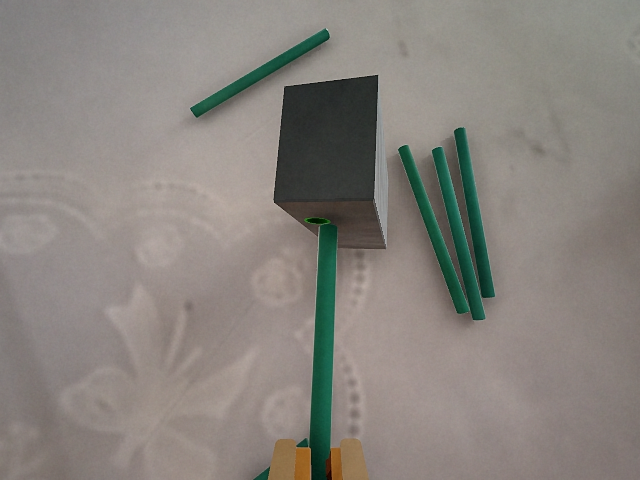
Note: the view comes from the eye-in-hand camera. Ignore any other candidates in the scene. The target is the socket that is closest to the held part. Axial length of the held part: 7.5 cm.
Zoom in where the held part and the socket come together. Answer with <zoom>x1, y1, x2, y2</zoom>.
<zoom>250, 190, 380, 320</zoom>
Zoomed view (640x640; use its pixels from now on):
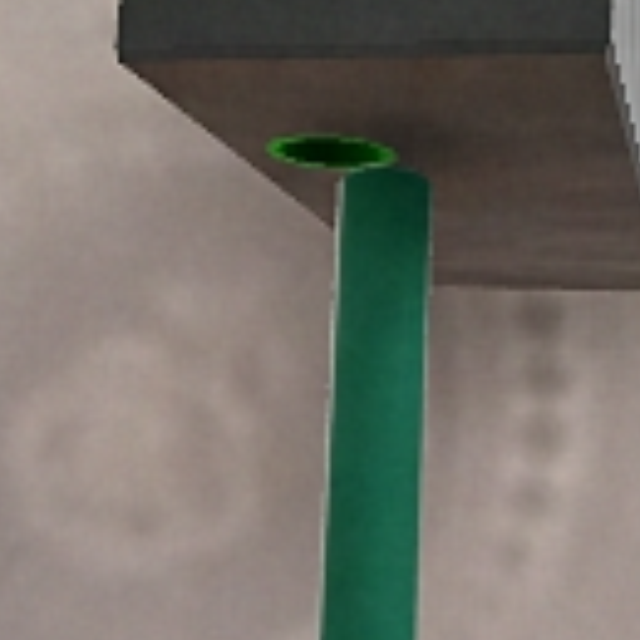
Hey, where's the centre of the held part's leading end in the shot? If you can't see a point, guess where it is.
(385, 177)
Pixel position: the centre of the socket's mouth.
(331, 153)
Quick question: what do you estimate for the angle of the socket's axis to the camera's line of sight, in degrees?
76°
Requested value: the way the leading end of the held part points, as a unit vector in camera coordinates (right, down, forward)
[0.04, -0.97, 0.23]
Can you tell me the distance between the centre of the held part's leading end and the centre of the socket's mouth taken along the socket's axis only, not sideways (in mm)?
2 mm
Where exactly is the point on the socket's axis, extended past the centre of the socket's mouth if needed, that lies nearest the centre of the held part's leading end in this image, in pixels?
(329, 185)
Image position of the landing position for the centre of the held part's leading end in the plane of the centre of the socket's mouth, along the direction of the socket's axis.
(387, 143)
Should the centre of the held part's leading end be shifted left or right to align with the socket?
Left
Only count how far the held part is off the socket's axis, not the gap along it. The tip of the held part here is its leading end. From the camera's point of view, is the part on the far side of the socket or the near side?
The near side
